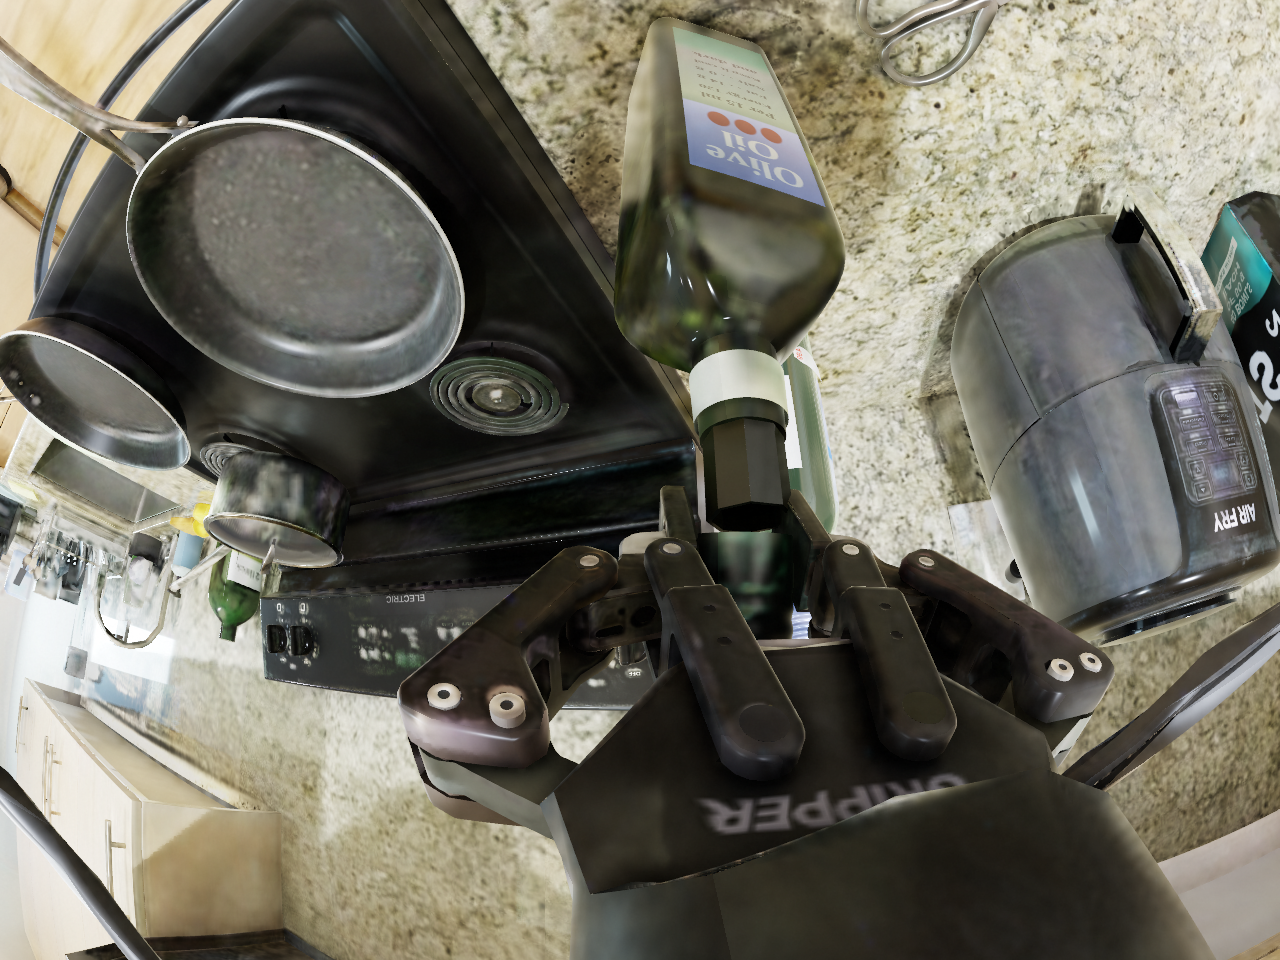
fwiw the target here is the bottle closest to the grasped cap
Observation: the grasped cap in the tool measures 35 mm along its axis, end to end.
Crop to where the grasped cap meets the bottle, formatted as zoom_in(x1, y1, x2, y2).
zoom_in(670, 450, 850, 630)
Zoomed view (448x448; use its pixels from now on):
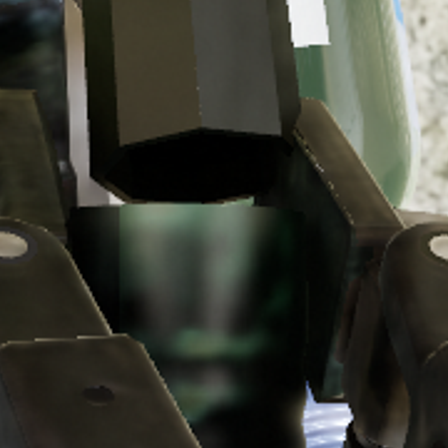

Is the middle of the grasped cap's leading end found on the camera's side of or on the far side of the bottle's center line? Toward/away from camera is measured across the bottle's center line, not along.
Camera's side

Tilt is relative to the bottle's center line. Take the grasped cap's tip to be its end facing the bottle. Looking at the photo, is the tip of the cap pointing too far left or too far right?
It's pointing too far right.

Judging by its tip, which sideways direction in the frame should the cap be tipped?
Left

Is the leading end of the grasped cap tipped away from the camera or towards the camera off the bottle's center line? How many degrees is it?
14° towards
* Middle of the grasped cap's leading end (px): [171, 217]
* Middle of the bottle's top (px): [198, 171]
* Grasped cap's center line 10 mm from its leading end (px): [170, 306]
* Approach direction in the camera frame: [0.01, -0.90, 0.44]
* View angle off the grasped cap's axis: 84°
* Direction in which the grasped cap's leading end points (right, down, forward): [0.03, -0.98, 0.20]
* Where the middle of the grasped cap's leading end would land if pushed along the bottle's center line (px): [167, 161]
